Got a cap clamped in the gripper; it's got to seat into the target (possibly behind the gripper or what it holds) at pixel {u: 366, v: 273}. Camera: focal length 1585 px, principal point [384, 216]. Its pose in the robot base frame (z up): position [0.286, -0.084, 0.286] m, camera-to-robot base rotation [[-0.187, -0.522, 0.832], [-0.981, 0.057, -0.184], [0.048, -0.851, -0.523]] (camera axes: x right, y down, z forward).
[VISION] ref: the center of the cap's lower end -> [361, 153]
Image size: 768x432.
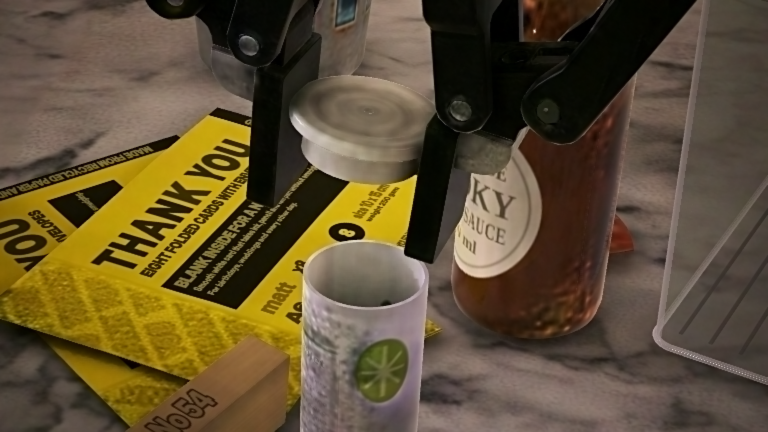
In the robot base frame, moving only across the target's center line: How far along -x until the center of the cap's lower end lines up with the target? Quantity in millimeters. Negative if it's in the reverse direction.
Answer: 0.4
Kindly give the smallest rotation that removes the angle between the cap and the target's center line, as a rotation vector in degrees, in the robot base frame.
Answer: [-6, 1, 0]
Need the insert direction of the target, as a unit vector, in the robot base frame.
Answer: [0.00, 0.00, -1.00]
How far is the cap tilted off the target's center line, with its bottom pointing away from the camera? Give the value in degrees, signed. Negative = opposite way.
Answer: 0
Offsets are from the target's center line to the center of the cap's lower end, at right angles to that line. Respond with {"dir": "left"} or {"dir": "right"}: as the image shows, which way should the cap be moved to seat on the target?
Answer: {"dir": "right"}
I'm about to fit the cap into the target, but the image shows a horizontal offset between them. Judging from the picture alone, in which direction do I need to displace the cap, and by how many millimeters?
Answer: Right, 2.4 mm.
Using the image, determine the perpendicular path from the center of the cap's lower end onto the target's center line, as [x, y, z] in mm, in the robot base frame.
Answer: [-0.4, -2.4, 0.0]
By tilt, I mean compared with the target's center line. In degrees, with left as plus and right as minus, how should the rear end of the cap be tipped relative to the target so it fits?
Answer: +6°
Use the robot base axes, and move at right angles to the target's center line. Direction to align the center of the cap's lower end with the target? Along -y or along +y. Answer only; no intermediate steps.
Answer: -y
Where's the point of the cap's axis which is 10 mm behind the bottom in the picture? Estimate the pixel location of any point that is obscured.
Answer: [368, 114]
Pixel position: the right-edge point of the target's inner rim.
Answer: [425, 276]
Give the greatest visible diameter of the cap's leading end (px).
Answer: 121
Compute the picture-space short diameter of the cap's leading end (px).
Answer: 58
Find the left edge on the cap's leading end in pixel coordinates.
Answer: [301, 144]
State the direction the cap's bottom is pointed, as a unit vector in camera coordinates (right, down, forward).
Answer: [-0.16, 0.84, 0.51]
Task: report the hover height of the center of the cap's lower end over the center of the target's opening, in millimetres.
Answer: 32.5
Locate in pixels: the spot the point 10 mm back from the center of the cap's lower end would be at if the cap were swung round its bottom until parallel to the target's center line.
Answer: [363, 113]
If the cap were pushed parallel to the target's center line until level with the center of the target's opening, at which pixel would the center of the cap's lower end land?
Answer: [355, 273]
